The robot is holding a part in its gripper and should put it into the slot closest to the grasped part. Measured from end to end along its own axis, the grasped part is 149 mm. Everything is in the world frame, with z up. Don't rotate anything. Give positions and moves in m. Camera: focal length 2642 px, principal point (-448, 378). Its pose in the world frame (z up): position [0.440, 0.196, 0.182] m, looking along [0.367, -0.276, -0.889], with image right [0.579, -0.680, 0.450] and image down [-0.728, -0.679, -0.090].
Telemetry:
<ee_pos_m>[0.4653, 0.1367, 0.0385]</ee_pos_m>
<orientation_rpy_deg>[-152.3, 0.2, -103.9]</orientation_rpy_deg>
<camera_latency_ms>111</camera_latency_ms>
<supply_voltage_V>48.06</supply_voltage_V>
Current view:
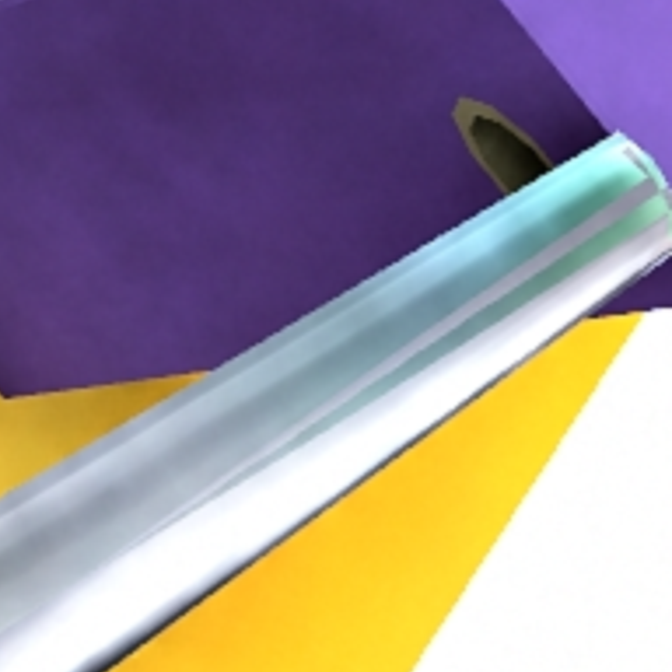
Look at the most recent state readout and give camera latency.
111 ms
